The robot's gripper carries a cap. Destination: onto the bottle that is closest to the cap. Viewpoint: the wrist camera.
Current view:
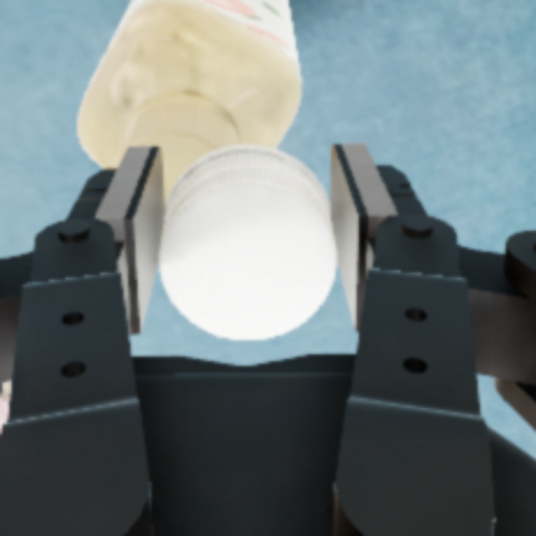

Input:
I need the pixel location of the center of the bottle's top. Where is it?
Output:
(174, 188)
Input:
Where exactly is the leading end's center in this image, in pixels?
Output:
(247, 222)
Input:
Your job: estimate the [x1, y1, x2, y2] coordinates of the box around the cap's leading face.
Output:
[164, 143, 331, 296]
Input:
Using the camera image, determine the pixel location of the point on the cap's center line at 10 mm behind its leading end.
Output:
(247, 243)
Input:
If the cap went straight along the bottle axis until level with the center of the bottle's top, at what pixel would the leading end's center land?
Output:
(247, 187)
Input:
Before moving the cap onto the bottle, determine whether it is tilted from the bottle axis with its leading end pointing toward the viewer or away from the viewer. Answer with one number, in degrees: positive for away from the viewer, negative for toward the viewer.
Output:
8
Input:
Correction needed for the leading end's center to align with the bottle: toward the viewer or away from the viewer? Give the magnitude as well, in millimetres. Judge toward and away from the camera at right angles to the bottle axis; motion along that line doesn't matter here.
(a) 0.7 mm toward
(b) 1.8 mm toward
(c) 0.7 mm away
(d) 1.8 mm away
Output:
d
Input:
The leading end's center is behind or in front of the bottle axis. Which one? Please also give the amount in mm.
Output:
In front, 1.8 mm
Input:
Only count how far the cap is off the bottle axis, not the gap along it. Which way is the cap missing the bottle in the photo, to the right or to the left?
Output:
It's missing it to the right.
